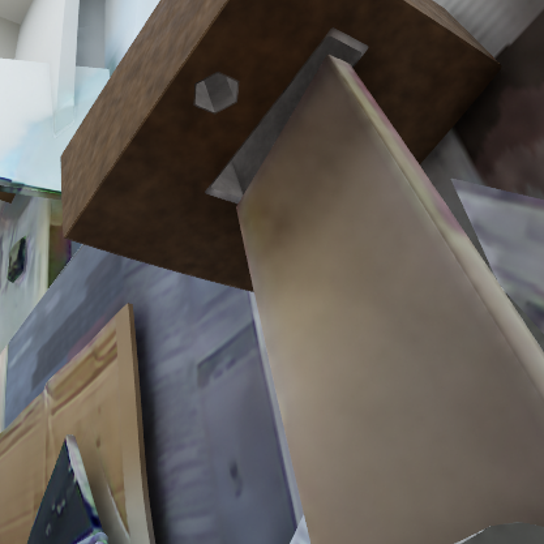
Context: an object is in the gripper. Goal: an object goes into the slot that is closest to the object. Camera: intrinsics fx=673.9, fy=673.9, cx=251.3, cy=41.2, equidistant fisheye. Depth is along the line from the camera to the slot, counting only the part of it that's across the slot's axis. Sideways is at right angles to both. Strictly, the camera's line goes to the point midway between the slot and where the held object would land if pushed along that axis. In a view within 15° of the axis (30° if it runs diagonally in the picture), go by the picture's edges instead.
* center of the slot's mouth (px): [284, 123]
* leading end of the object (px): [290, 136]
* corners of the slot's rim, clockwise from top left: [328, 34], [362, 52], [244, 199], [209, 187]
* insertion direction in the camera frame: [-0.24, -0.49, 0.83]
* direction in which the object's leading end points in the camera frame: [-0.14, -0.35, 0.93]
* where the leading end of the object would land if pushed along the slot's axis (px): [287, 129]
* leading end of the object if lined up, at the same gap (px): [287, 130]
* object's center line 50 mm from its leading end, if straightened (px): [368, 297]
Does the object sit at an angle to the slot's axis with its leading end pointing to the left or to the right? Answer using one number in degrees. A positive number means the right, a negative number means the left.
1.8
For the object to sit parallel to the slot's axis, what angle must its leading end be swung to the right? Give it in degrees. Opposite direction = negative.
-1.8
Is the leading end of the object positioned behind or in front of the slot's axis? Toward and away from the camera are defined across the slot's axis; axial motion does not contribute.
behind
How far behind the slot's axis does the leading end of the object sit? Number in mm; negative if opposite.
2
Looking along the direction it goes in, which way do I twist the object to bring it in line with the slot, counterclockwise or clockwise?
Twist it 4.6° clockwise.
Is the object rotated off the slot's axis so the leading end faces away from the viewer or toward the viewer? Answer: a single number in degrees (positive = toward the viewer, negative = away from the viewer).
-11.5
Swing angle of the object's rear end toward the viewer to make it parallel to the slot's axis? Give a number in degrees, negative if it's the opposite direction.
-11.5
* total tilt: 11.6°
